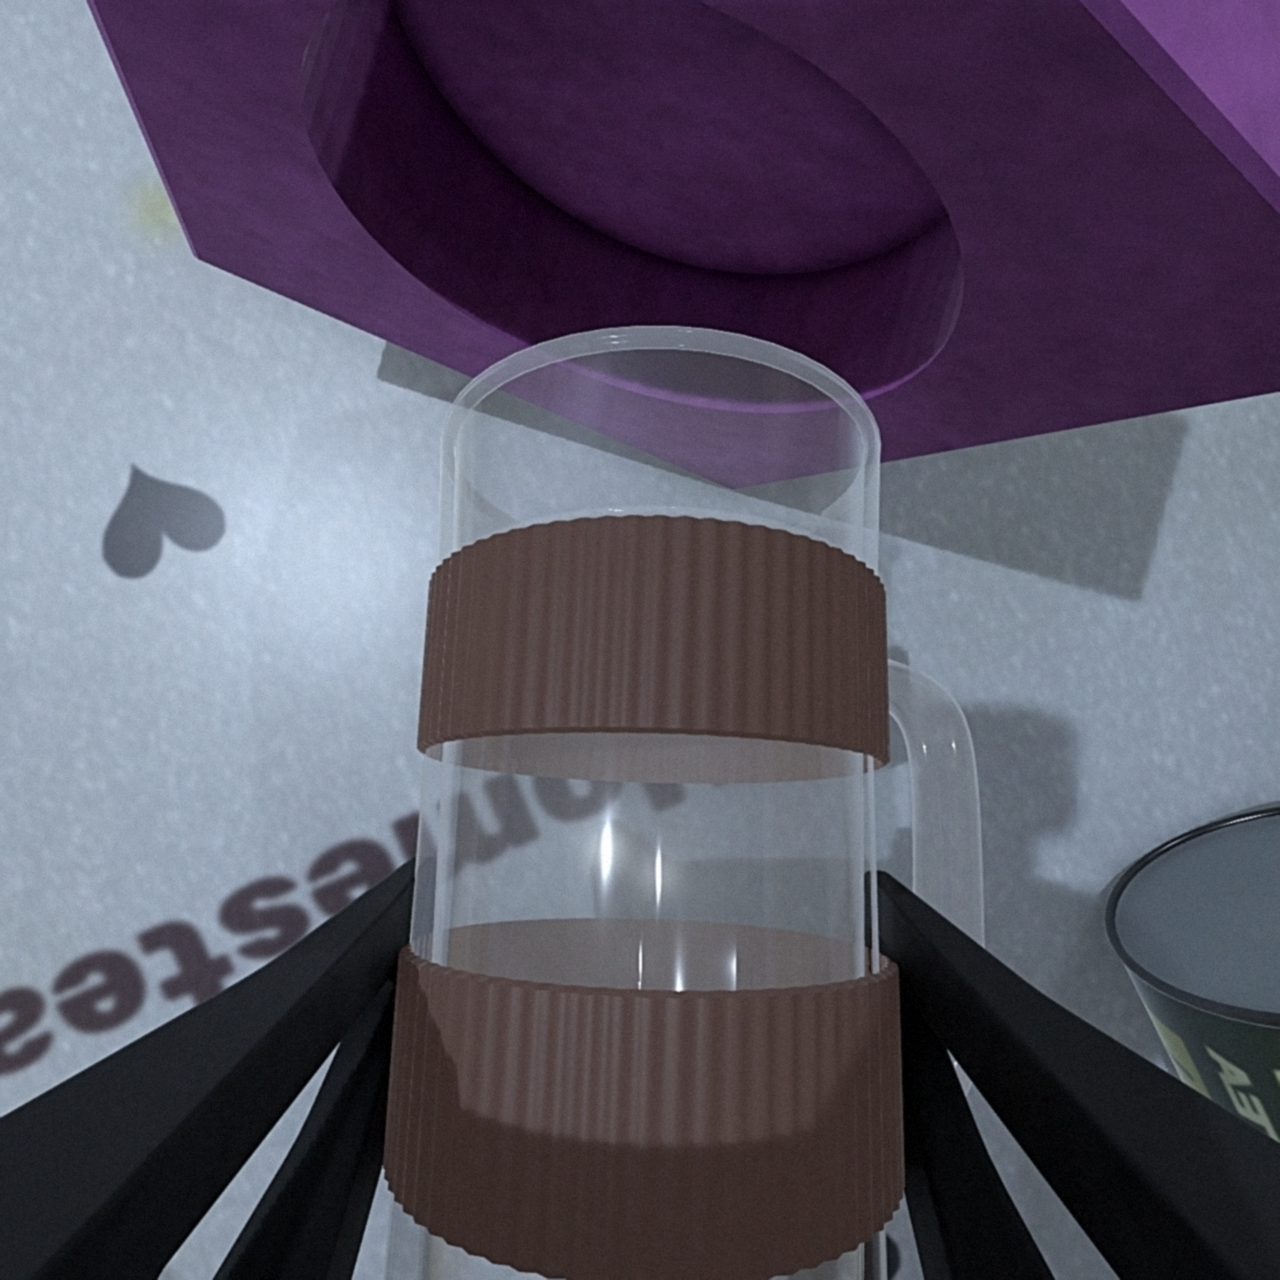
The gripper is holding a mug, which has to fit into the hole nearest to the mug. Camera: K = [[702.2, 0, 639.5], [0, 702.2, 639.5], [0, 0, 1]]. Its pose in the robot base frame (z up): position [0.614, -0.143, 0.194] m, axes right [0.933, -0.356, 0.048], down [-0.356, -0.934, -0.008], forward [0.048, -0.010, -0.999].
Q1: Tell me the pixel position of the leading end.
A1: [658, 470]
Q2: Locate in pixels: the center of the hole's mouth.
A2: [632, 275]
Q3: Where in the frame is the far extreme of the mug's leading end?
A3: [637, 552]
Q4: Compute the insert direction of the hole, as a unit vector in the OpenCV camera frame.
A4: [0.28, -0.96, 0.02]
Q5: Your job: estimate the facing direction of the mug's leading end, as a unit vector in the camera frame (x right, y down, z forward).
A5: [0.03, -0.96, 0.27]
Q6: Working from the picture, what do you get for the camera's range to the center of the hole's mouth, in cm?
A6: 9.9 cm
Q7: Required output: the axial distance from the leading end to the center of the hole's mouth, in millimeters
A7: 13.9
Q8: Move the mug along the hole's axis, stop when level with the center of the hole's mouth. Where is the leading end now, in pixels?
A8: [681, 393]
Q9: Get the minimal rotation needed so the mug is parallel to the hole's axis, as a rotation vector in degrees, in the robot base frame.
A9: [12, -9, -13]
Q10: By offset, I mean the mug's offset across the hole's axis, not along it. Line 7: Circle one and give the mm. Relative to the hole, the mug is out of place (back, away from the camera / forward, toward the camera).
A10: Back, away from the camera, 32.2 mm
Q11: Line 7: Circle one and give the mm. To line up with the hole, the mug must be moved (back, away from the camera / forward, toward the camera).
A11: Forward, toward the camera, 32.2 mm
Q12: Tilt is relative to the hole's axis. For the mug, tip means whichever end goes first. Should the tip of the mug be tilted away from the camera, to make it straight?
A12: No
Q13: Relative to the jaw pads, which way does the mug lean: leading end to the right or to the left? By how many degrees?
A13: 0°
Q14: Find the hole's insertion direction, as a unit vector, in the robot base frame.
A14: [0.60, 0.80, 0.00]
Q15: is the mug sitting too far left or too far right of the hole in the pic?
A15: too far right
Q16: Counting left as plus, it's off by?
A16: -11.4 mm
